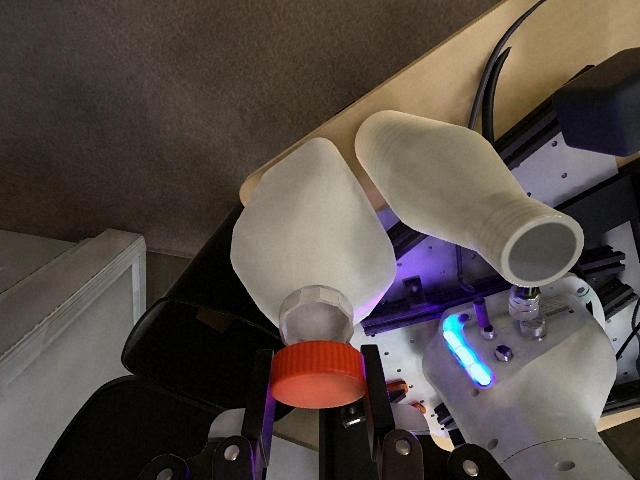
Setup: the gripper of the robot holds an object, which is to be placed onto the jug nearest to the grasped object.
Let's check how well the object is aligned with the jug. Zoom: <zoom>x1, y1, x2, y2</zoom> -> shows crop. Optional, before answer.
<zoom>190, 250, 390, 450</zoom>
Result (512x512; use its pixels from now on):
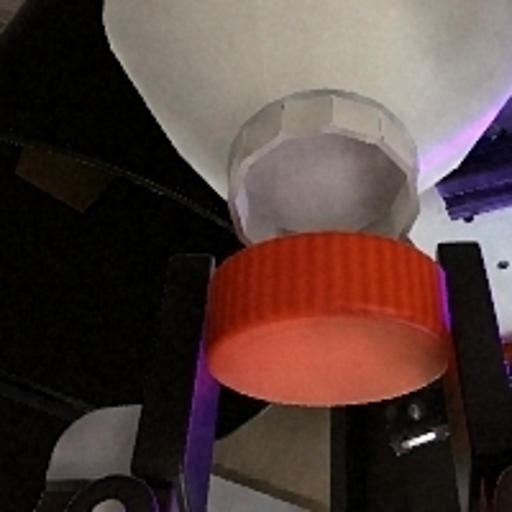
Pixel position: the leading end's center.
(328, 284)
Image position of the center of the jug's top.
(325, 206)
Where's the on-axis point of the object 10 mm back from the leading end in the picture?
(329, 346)
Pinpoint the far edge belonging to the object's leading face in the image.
(329, 332)
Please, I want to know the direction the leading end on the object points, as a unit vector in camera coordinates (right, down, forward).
[-0.02, -0.70, 0.71]
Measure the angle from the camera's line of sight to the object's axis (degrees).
65°
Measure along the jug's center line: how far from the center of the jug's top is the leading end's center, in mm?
11.5 mm
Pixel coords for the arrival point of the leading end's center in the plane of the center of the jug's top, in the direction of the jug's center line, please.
(327, 236)
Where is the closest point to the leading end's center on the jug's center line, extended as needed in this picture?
(326, 253)
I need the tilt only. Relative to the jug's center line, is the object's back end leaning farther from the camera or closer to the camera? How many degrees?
farther, 19°
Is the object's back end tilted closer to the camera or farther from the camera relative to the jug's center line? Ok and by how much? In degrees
farther, 19°
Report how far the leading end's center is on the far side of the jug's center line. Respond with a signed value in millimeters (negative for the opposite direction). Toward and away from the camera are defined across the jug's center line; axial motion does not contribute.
6.9
